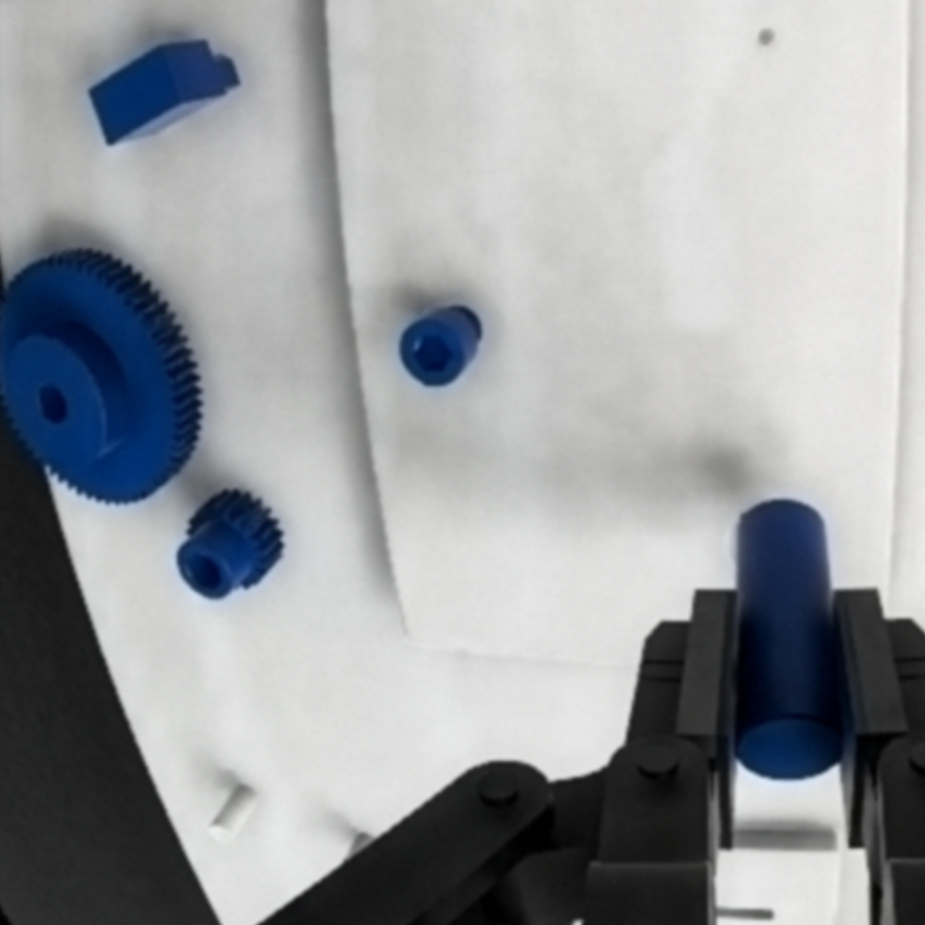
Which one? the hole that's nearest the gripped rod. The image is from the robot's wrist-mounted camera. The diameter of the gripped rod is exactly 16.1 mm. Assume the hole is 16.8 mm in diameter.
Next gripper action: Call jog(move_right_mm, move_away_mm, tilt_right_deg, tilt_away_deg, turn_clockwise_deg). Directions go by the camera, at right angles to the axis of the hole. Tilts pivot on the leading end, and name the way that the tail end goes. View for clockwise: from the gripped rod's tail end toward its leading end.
jog(-2.0, 10.8, -4, -10, 0)

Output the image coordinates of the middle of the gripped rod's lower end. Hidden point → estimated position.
(781, 532)

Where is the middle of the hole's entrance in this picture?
(769, 544)

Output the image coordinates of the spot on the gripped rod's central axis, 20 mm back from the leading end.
(784, 610)

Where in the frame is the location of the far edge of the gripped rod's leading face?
(777, 565)

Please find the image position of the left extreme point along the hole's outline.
(726, 540)

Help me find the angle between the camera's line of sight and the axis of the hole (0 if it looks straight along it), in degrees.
31

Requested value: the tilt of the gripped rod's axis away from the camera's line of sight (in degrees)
40

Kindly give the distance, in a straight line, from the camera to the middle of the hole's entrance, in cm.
19.8 cm

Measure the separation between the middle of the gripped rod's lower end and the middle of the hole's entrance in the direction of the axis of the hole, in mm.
14

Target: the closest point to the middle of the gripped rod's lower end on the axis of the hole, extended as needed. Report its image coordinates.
(765, 581)

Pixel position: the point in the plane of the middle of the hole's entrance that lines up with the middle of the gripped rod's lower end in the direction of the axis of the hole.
(783, 497)

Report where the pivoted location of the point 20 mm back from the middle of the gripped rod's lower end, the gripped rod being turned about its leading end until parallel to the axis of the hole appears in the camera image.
(776, 592)
